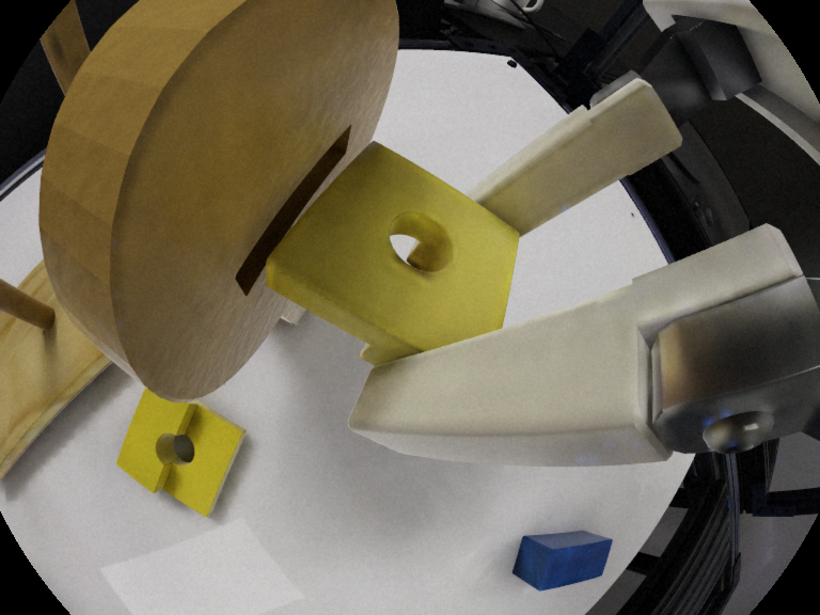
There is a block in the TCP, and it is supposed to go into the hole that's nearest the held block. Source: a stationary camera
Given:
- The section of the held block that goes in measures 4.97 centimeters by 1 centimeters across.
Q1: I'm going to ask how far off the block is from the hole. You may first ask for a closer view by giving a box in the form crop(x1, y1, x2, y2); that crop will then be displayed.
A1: crop(70, 0, 500, 430)
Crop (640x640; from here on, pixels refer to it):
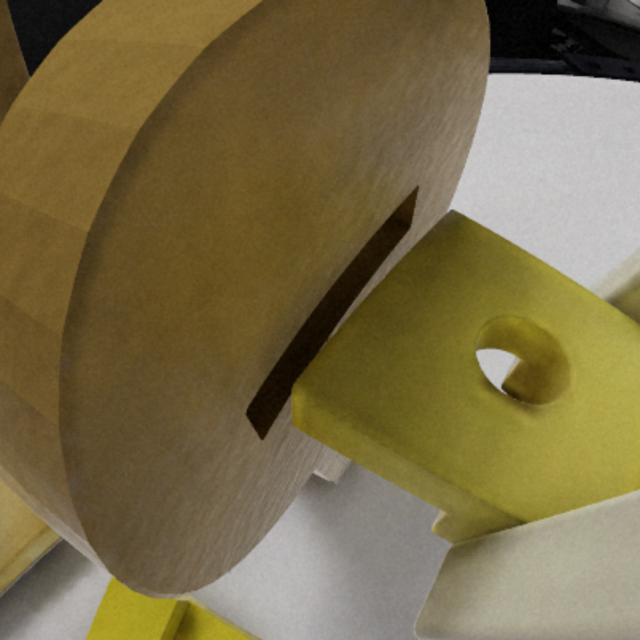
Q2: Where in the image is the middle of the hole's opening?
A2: [341, 297]
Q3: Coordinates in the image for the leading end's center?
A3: [378, 296]
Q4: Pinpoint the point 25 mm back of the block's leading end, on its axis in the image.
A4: [511, 372]
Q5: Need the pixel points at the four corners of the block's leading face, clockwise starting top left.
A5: [452, 207], [436, 243], [289, 424], [289, 388]
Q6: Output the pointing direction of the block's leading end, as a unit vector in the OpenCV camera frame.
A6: [-0.85, -0.49, -0.18]
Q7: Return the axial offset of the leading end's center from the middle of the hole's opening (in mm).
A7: 5.8
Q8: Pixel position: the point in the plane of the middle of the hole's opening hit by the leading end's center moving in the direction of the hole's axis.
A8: [348, 282]
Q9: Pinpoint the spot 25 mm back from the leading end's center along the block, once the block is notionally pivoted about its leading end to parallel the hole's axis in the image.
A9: [516, 363]
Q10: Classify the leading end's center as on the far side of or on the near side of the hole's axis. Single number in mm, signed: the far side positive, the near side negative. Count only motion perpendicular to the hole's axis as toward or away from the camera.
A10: -0.3
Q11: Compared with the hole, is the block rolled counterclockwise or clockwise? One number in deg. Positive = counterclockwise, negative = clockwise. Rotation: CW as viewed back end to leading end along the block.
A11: -9.3
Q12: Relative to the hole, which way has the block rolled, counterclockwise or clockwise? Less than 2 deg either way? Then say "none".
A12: clockwise
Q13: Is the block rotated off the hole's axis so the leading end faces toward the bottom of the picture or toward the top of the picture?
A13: up
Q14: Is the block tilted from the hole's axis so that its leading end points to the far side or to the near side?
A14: near side
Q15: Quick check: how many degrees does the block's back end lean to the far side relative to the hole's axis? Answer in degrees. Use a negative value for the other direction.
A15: +1.9
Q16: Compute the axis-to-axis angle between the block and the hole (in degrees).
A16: 4.4
